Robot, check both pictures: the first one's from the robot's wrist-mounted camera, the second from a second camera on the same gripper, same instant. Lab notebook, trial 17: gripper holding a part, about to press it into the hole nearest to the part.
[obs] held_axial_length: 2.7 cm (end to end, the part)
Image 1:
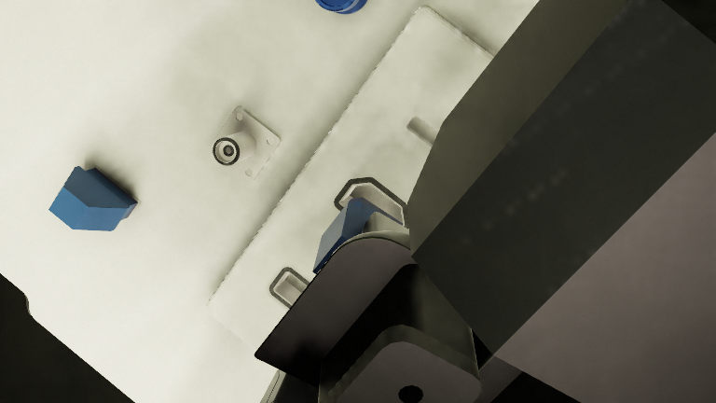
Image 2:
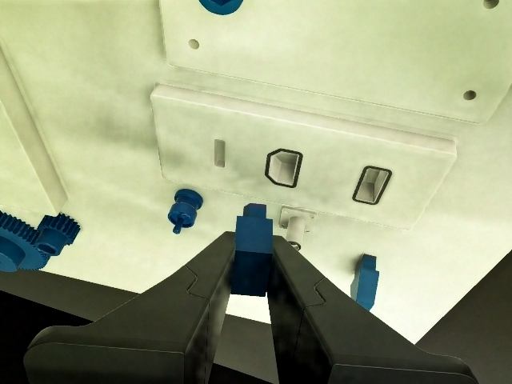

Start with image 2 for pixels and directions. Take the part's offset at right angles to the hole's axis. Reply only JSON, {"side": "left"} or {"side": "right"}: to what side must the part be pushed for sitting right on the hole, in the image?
{"side": "right"}
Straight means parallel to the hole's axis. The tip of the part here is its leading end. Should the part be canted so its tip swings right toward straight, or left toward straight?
Right
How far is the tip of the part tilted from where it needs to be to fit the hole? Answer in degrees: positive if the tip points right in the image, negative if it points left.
-8°
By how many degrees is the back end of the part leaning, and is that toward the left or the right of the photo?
8°, toward the right.
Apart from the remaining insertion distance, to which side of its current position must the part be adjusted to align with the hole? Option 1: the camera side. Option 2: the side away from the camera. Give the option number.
2
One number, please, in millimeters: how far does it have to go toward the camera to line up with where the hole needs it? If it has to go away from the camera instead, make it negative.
-2 mm
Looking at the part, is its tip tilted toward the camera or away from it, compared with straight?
away
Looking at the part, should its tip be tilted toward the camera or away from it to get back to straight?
toward
